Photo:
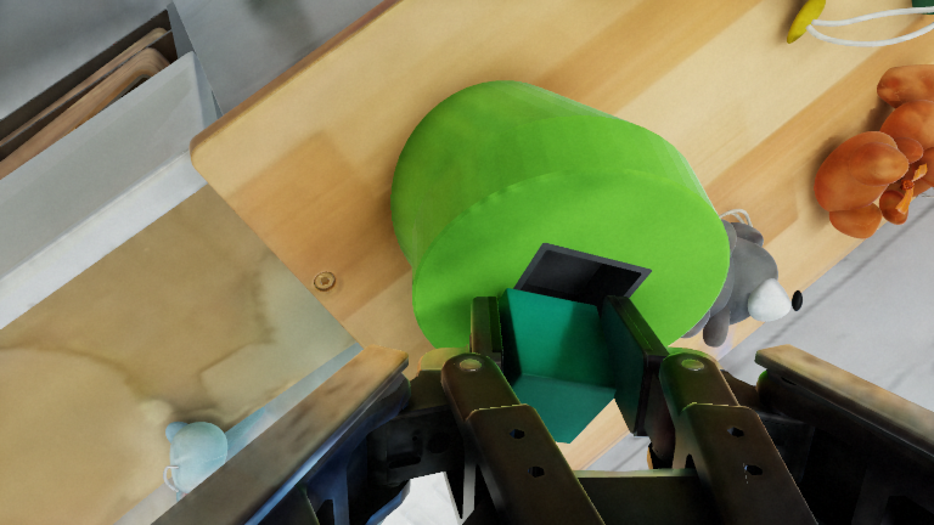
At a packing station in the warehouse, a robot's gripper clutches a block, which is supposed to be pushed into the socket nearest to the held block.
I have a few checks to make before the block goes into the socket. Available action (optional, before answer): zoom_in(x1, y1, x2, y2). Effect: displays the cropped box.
zoom_in(420, 210, 730, 520)
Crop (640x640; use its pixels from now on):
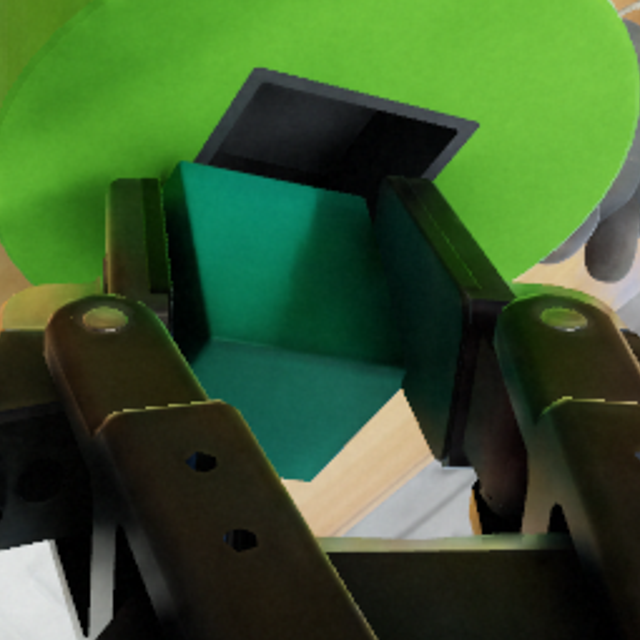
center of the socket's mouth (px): [309, 179]
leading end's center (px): [229, 241]
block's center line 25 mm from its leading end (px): [260, 390]
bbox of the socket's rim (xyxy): [167, 81, 460, 261]
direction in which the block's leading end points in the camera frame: [-0.08, -0.70, 0.70]
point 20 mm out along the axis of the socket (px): [338, 295]
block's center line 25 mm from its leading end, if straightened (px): [256, 391]
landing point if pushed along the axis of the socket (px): [228, 232]
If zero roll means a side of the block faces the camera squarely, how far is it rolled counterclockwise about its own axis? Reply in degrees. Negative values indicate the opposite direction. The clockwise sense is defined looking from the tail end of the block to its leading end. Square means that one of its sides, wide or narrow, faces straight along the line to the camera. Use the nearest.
-32.5
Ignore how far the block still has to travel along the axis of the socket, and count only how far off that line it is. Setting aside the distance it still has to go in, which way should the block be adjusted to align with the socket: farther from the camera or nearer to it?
Nearer
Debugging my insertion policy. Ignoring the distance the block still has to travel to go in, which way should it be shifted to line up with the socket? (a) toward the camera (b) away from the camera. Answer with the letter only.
a
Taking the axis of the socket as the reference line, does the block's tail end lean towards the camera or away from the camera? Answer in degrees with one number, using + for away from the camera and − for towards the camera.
-0.1
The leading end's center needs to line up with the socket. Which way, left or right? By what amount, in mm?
right, 12.9 mm
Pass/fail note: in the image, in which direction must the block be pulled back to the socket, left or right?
Right
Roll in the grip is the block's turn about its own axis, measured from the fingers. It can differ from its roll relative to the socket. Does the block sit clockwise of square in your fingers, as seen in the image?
Yes
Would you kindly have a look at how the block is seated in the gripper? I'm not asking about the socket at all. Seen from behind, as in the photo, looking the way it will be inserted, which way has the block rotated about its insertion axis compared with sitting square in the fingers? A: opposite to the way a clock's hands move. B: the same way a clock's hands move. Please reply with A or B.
B
